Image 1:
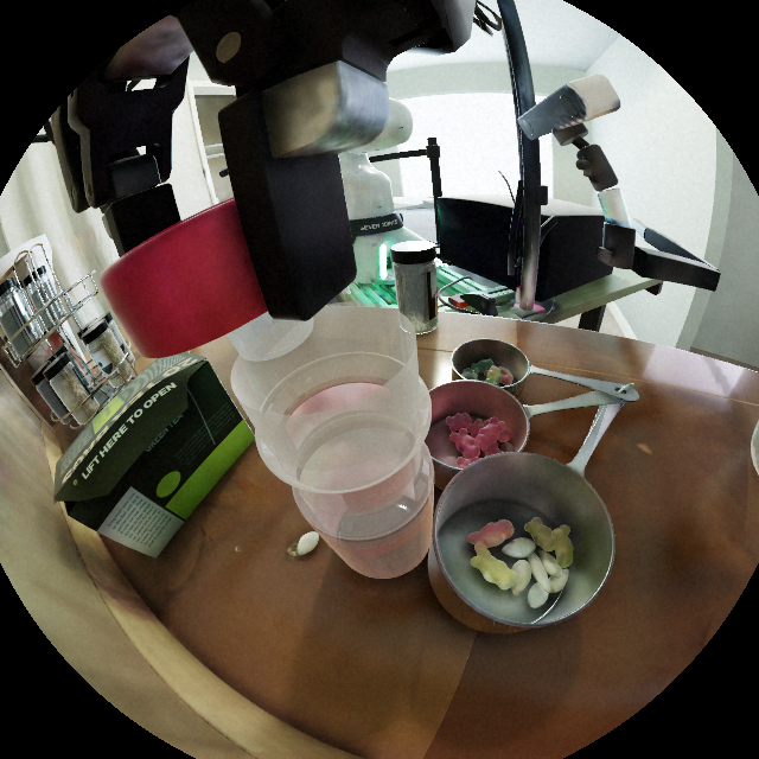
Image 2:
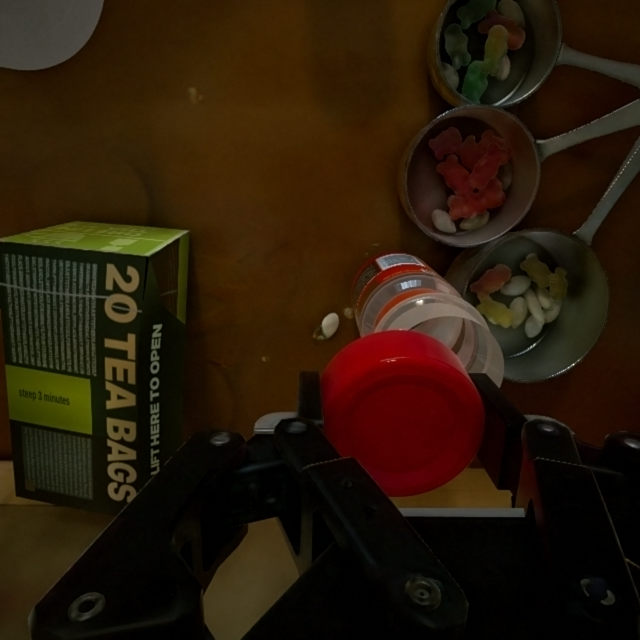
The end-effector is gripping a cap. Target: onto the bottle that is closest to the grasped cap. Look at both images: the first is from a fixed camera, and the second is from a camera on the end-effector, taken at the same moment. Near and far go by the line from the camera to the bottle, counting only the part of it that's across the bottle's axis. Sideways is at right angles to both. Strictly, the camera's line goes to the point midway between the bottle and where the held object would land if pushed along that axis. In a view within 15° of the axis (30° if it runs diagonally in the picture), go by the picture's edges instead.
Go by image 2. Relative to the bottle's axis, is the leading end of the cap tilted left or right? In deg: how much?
right, 2°
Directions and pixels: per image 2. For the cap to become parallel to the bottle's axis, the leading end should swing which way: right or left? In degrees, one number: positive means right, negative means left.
-2
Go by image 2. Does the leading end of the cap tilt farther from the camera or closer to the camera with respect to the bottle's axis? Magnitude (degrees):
closer, 4°
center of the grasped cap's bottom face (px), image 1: (225, 288)
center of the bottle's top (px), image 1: (336, 400)
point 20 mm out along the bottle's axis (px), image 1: (317, 338)
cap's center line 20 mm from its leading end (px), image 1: (195, 215)
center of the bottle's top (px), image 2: (432, 355)
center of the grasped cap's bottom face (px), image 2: (392, 399)
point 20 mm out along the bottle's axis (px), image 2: (445, 374)
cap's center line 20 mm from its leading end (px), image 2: (402, 433)
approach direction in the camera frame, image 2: [-0.01, -0.30, 0.96]
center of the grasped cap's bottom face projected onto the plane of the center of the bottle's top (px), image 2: (379, 360)
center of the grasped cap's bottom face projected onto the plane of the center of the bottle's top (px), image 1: (271, 394)
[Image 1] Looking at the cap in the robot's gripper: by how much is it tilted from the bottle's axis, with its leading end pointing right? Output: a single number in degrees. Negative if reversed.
3
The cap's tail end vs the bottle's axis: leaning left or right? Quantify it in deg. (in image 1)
left, 3°
